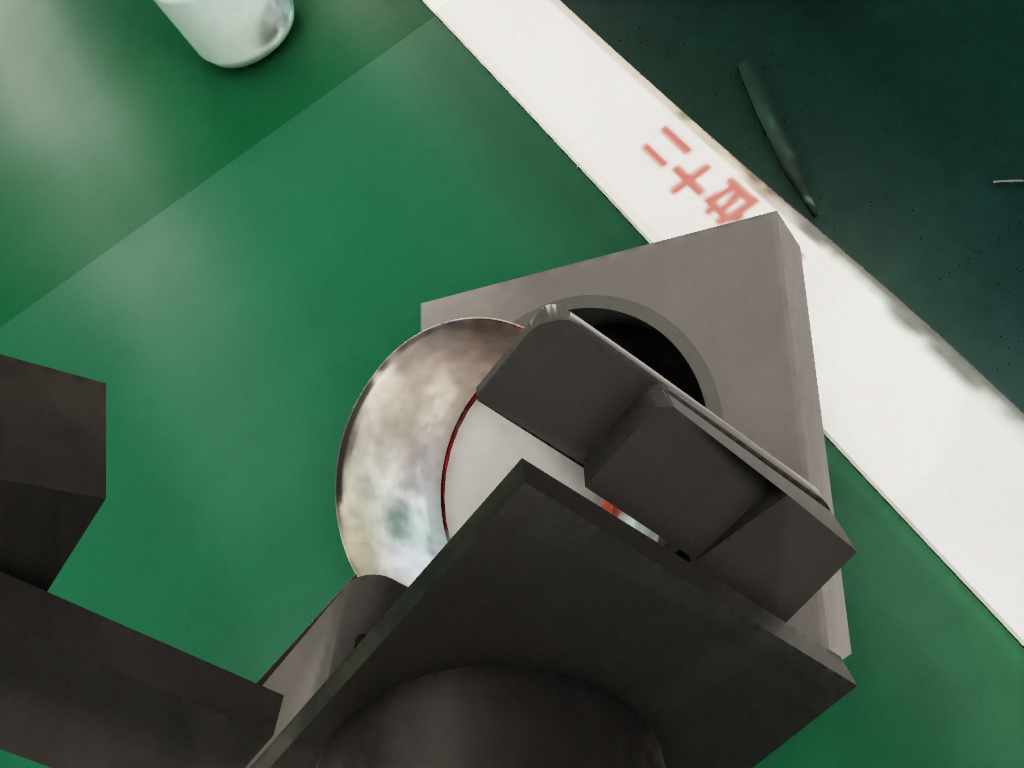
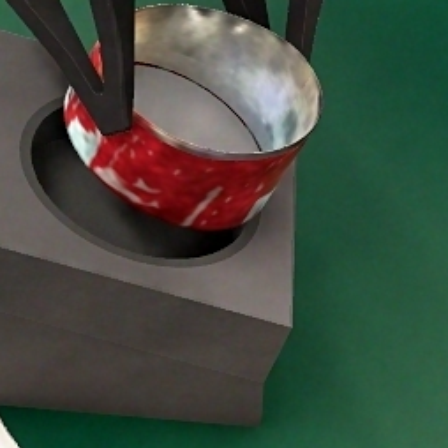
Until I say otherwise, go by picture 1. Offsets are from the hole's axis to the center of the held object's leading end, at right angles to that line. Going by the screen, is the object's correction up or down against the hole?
The correction is up on the screen.
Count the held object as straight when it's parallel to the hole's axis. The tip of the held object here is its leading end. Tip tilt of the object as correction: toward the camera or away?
As correction, the tip should be tilted 7° away from the camera.
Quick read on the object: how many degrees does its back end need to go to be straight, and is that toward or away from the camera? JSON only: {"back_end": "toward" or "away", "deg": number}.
{"back_end": "toward", "deg": 7}
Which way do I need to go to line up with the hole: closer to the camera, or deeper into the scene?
Closer to the camera.
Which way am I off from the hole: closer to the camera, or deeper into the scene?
Deeper into the scene.
